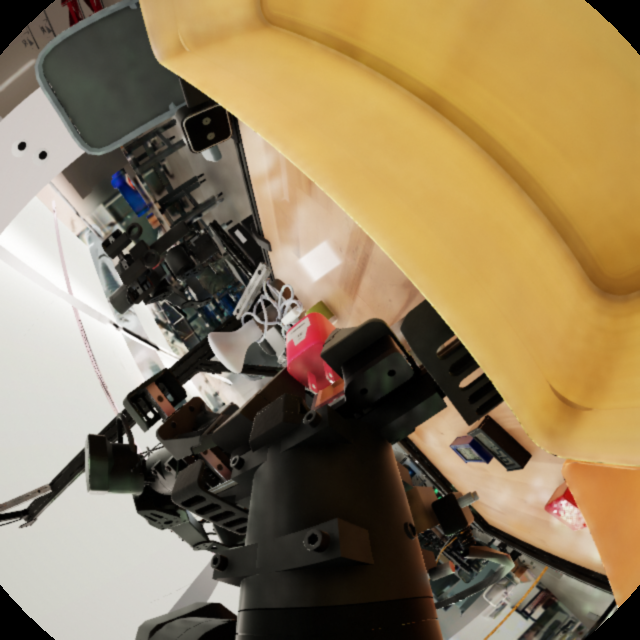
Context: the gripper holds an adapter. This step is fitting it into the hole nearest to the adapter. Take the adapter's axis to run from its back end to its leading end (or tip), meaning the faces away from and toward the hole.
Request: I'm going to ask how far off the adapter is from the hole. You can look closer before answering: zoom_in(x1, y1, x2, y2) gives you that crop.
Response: zoom_in(260, 300, 400, 440)
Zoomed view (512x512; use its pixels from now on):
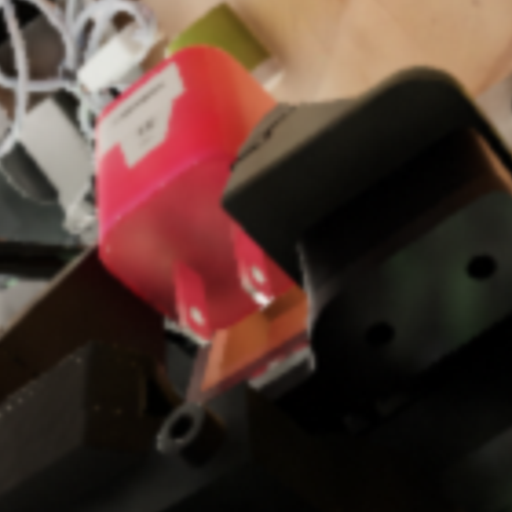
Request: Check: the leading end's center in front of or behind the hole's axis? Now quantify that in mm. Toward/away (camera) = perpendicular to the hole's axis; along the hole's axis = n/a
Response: Unclear from this view: somewhere between 1 mm in front and 9 mm behind. I'd look again from closer, or from another side.
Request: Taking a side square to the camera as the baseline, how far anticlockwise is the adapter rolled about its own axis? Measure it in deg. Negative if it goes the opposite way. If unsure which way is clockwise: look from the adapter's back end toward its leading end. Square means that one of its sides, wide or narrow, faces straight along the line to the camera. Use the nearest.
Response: -21.8
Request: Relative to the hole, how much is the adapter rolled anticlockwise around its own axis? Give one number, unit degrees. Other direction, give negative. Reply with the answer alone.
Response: -1.0
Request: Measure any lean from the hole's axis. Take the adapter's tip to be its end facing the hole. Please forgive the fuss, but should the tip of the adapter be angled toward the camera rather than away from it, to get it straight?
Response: Yes
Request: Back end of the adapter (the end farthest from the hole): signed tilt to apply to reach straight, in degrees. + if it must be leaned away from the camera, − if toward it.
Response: 19.8°
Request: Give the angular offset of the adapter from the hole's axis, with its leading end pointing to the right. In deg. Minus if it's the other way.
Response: 8.4
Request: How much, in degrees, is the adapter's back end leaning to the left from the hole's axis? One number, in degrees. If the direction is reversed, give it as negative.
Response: 8.4
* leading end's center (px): [260, 235]
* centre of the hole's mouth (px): [299, 279]
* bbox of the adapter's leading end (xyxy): [201, 143, 330, 336]
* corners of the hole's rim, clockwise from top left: [238, 283], [369, 197], [376, 273], [218, 372]
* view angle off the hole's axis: 71.7°
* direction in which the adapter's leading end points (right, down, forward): [0.64, 0.63, 0.45]
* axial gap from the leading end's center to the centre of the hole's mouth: 11 mm
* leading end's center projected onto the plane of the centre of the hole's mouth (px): [292, 276]
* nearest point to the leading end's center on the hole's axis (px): [266, 237]
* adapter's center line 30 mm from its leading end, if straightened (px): [164, 113]
